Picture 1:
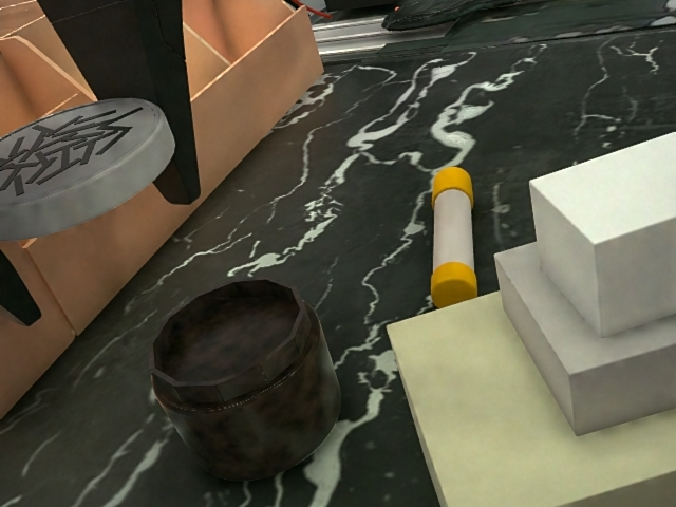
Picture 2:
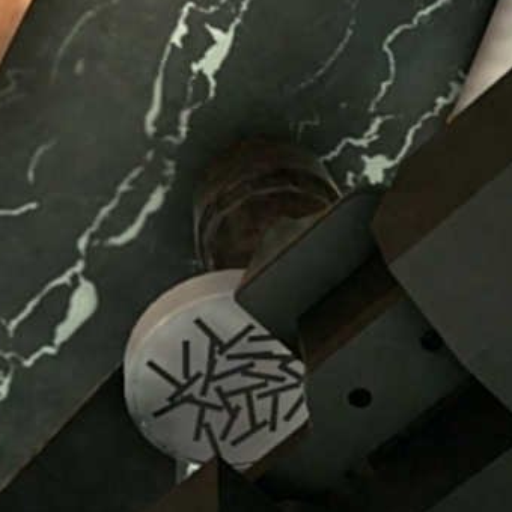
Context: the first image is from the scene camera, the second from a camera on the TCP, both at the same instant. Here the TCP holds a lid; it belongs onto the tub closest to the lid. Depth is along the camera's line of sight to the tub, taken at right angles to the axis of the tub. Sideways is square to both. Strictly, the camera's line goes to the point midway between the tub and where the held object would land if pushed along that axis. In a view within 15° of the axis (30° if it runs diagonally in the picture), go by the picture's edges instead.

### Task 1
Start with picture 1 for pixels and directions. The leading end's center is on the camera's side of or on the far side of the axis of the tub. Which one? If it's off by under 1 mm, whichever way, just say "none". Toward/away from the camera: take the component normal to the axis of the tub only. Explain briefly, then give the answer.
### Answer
Picture 1: leading end at (73, 179), tub at (225, 326)
Picture 2: leading end at (232, 358), tub at (278, 252)
Let g be the gap along the axis, d the offset away from picture 1's camera, and s the offset to the right in picture 1
s ≈ -16.5 mm
In picture 1 it looks 44.2 mm out along the axis: 0.83 g + 0.56 d + 0.03 s = 44.2
In picture 2 it looks 19.1 mm out along the axis: 0.55 g - 0.83 d - 0.01 s = 19.1
Solving: g = 47.8 mm, d = 8.9 mm
=> far side
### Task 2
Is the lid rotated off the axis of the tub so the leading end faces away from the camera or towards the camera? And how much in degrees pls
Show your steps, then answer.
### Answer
If it were straight, the lid would be seen about 71° from end-on
It's seen about 69° from end-on
Its tail end leans 71 - 69 = 2° towards the camera, so its leading end points away from the camera
=> away, 2 degrees
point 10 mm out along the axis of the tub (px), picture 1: (211, 296)
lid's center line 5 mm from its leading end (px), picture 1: (63, 159)
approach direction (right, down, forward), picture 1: [0.26, 0.81, 0.53]
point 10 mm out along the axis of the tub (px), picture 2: (284, 273)
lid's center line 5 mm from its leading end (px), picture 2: (235, 375)
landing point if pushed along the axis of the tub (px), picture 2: (213, 242)
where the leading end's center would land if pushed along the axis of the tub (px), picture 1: (157, 338)
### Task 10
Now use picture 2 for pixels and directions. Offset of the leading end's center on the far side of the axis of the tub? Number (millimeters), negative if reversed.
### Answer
-7.8
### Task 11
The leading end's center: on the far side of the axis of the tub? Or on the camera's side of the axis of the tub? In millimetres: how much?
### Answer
camera's side, 7.8 mm
